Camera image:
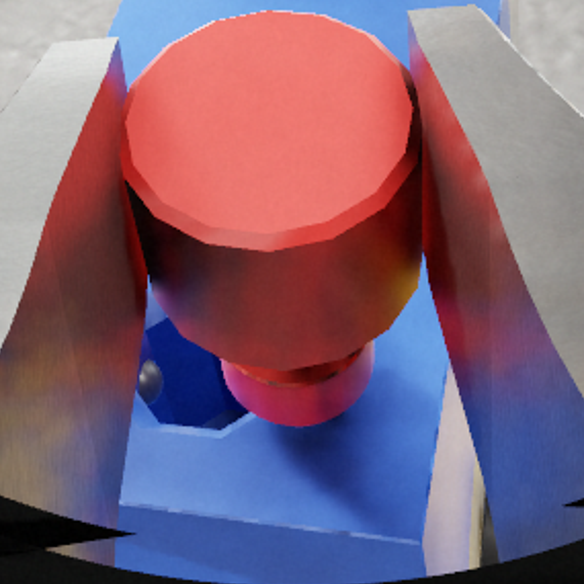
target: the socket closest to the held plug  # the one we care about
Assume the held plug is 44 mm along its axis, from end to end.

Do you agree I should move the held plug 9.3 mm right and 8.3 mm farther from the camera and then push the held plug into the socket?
Not yet. That move goes the wrong way. Tilt the held plug's top 3° left and 7° farther from the camera, pivoting on its bottom. Move the held plug 9.3 mm left and 8.3 mm farther from the camera. Then push it straight in.
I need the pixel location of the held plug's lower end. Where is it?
[299, 375]
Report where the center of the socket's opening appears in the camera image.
[205, 349]
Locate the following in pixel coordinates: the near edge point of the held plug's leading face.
[315, 431]
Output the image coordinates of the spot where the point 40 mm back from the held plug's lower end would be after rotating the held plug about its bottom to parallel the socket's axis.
[237, 111]
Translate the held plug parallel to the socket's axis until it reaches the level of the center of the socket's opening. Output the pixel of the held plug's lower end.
[302, 387]
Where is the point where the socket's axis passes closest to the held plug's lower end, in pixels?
[201, 338]
